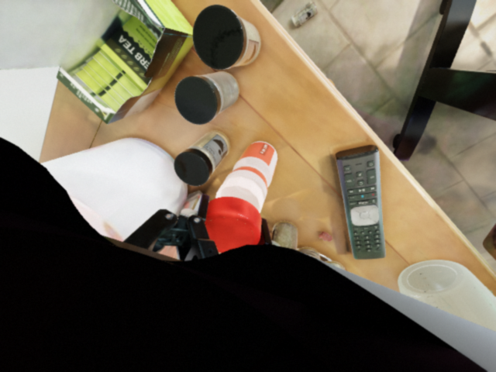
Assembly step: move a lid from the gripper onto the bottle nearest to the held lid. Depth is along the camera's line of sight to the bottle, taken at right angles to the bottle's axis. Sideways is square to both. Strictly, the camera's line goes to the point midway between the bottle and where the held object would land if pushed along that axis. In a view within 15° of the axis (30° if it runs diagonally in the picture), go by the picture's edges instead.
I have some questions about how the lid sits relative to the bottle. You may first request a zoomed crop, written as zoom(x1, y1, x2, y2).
zoom(190, 140, 300, 250)
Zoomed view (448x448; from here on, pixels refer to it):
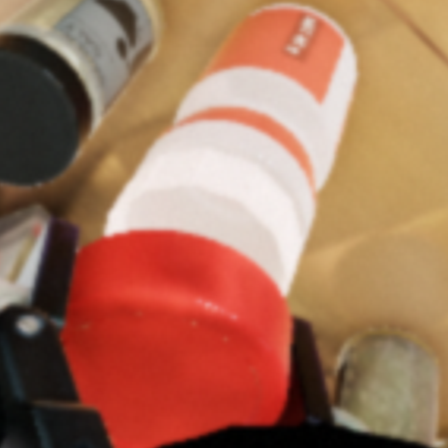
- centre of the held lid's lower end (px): (168, 321)
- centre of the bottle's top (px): (194, 264)
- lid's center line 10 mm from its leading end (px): (162, 355)
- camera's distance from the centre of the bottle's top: 21.5 cm
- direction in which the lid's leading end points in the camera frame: [0.08, -0.60, 0.80]
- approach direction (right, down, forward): [0.22, -0.51, 0.83]
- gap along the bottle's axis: 22 mm
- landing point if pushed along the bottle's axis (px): (194, 263)
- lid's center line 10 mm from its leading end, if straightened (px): (155, 351)
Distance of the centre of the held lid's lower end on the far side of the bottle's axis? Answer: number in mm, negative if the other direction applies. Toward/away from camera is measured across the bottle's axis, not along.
0
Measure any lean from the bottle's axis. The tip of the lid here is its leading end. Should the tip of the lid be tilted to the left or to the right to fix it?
The tip should be tilted to the right.
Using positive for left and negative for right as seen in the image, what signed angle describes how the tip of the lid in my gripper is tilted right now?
9.7°
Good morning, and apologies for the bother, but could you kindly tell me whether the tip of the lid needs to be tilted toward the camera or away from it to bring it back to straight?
Away
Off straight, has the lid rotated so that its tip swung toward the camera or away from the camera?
Toward the camera
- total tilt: 10.0 degrees
